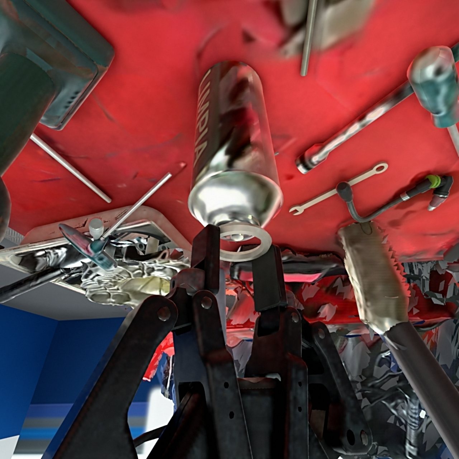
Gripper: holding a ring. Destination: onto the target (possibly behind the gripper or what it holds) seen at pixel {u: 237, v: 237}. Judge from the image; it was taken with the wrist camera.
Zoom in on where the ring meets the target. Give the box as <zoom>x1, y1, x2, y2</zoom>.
<zoom>200, 190, 300, 290</zoom>
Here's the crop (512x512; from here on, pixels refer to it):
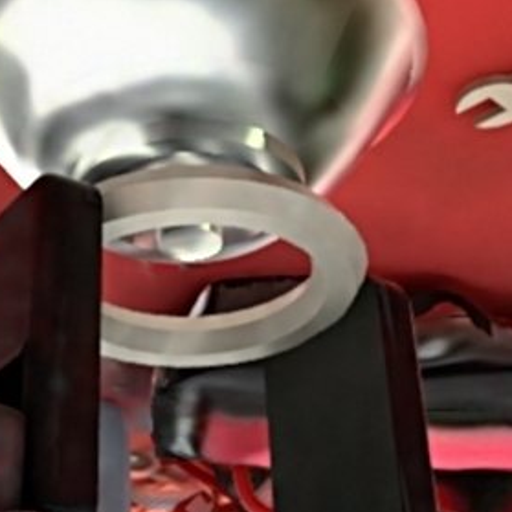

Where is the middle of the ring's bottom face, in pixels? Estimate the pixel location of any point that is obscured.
(191, 255)

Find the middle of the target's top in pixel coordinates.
(189, 244)

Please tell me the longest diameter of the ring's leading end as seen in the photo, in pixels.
332 px

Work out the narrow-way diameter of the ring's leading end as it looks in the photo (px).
170 px

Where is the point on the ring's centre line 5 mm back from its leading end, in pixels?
(193, 291)

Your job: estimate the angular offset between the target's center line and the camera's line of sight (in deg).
60°

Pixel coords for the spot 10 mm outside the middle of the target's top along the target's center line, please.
(193, 316)

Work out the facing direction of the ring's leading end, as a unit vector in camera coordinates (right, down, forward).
[-0.01, -0.84, 0.55]

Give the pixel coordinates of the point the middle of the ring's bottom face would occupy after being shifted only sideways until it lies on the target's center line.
(190, 271)

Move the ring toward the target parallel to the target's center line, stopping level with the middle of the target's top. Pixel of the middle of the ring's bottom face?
(190, 228)

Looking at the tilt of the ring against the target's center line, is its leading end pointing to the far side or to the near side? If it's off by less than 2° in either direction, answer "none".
none

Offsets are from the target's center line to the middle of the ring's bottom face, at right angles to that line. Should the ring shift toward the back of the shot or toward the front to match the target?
Toward the back

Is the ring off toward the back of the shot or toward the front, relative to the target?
Toward the front
